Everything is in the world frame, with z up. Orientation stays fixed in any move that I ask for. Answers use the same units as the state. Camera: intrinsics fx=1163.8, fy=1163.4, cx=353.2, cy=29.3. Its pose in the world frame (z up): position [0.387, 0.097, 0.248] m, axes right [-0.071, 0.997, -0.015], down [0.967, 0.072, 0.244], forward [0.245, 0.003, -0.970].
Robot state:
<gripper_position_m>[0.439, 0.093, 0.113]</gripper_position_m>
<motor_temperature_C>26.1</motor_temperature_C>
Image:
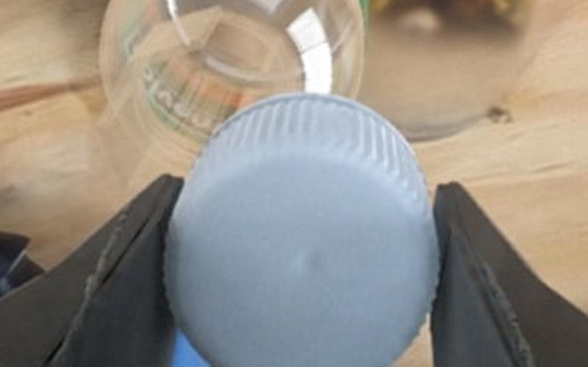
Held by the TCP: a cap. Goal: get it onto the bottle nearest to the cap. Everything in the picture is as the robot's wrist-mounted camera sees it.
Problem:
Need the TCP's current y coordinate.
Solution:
0.093
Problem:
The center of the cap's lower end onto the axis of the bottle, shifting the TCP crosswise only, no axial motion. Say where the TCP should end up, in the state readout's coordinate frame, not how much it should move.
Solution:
[0.432, 0.077, 0.113]
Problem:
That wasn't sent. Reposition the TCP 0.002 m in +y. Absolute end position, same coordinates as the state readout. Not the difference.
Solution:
[0.439, 0.095, 0.113]
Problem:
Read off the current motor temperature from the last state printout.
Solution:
26.1 C
